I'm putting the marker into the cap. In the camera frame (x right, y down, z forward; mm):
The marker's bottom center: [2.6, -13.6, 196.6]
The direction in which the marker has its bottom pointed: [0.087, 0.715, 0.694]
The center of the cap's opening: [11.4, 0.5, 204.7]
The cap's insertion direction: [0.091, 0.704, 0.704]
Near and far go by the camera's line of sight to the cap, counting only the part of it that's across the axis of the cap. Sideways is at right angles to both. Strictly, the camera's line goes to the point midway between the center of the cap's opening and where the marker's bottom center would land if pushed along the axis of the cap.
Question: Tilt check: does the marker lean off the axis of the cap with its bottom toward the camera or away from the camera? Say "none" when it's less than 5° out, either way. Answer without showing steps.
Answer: none

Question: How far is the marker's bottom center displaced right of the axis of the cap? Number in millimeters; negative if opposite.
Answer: -7.2

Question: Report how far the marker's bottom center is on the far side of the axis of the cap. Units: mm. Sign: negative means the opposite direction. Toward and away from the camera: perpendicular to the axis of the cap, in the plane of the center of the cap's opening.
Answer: 4.5

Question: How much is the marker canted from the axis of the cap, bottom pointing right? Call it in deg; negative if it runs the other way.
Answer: -0.3
